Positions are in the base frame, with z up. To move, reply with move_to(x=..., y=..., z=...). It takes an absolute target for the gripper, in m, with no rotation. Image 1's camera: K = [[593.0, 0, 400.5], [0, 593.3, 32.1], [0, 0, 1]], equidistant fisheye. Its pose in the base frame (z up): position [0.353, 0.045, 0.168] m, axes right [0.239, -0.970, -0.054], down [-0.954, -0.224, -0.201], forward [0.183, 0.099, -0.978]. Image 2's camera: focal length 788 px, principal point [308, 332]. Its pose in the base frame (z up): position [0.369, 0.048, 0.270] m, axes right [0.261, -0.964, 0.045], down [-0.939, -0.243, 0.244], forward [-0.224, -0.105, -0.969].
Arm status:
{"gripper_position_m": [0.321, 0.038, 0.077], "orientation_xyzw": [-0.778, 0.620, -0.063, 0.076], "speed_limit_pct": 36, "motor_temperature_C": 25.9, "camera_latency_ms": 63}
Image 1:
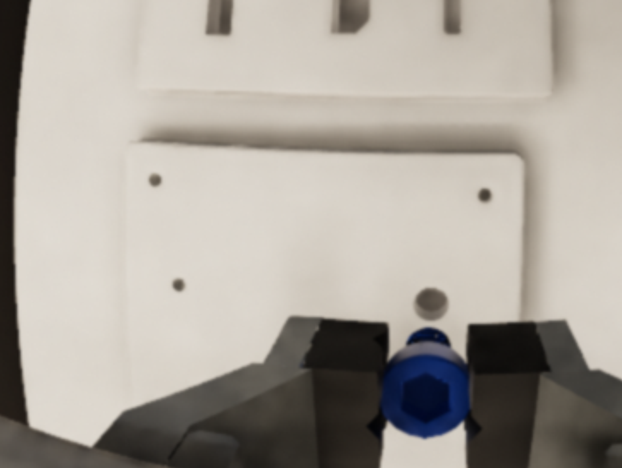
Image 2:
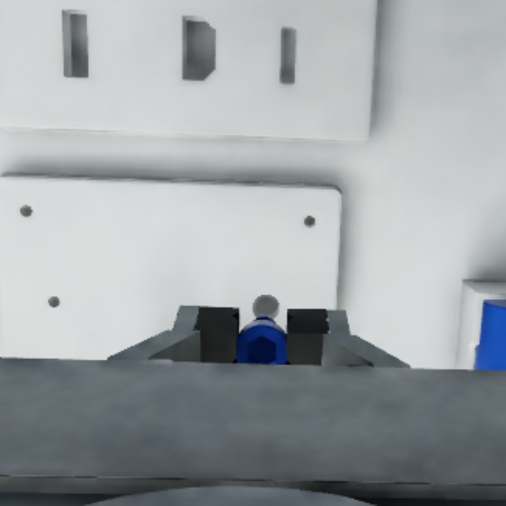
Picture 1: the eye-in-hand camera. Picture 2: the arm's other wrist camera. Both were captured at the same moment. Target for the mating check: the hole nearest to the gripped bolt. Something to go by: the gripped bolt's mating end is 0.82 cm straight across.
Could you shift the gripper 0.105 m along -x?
move_to(x=0.216, y=0.038, z=0.077)
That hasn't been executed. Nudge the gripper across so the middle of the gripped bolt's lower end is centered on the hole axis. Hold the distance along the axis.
move_to(x=0.317, y=0.037, z=0.077)
